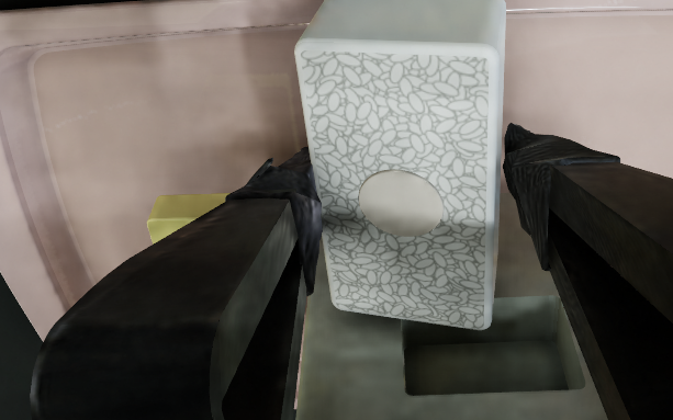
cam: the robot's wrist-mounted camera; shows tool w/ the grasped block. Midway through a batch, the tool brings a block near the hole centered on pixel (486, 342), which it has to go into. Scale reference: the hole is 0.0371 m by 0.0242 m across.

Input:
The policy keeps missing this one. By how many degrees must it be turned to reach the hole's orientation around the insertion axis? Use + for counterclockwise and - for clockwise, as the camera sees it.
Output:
13°

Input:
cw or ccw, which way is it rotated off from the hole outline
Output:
cw

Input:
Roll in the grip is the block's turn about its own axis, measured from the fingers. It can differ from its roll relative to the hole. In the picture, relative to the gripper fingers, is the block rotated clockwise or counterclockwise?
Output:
It's rotated clockwise.

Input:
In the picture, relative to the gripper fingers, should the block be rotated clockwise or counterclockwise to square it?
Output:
It should be rotated counterclockwise.

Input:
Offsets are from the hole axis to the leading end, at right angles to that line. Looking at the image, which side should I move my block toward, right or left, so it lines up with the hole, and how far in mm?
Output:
Right, 15.2 mm

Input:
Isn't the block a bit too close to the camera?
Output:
No

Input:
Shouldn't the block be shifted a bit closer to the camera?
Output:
Yes
